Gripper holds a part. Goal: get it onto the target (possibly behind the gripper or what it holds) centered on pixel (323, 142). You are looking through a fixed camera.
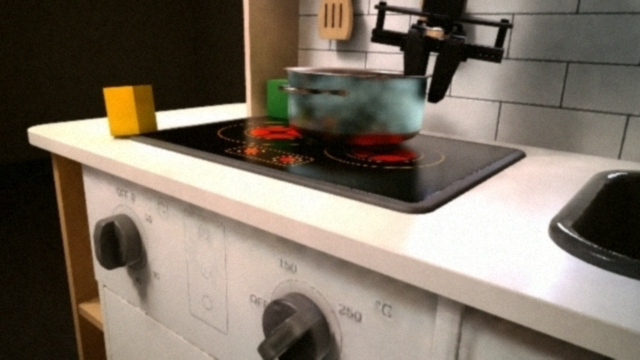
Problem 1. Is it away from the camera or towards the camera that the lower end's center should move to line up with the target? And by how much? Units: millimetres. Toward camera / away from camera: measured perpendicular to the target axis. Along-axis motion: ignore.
Can't tell exactly from this view: probably between 24.0 mm towards and 7.0 mm towards. A closer look or another angle would help.
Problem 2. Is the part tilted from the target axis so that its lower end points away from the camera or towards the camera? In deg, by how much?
towards, 1 deg
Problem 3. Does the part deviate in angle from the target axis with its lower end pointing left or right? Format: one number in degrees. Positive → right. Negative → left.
-1
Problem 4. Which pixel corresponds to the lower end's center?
[353, 134]
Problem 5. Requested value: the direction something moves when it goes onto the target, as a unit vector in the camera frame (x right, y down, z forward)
[-0.03, 0.96, 0.28]
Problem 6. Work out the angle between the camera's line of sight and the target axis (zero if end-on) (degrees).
78 deg
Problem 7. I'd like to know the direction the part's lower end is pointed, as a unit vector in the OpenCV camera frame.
[-0.04, 0.96, 0.27]
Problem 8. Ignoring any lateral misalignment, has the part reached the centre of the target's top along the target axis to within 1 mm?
no
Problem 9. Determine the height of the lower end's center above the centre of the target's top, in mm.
5.5 mm
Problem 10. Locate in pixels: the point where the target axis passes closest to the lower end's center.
[323, 135]
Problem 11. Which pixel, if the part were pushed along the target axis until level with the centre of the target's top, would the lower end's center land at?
[353, 141]
